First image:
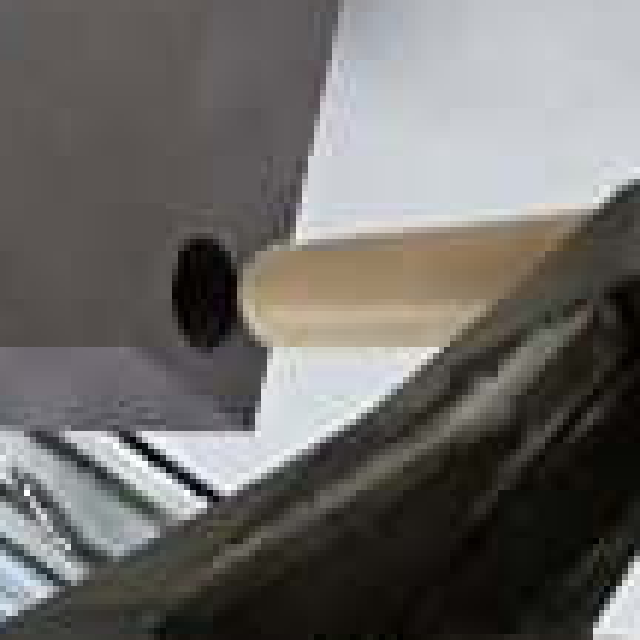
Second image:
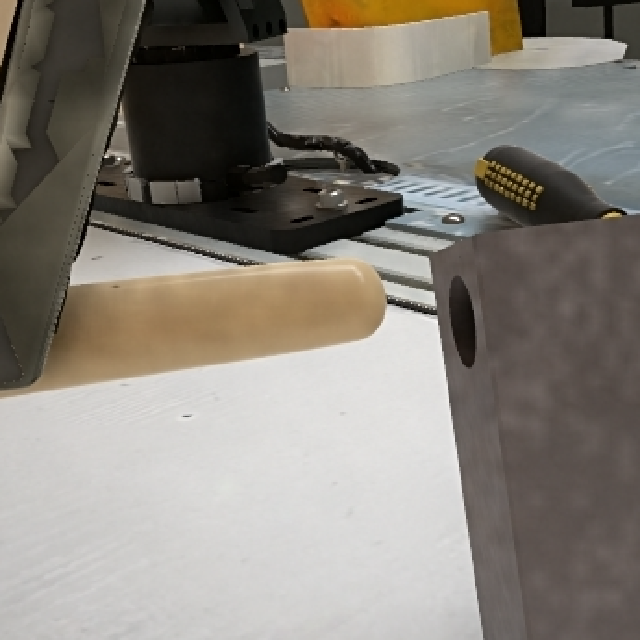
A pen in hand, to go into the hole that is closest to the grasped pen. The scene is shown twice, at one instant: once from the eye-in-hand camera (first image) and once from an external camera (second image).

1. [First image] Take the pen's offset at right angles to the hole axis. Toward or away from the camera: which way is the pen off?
Toward the camera

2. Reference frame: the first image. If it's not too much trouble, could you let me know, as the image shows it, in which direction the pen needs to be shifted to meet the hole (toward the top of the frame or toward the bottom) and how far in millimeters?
Toward the top of the frame, 0.7 mm

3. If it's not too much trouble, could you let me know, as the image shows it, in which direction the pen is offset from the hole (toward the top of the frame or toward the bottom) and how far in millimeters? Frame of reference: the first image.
Toward the bottom of the frame, 0.7 mm
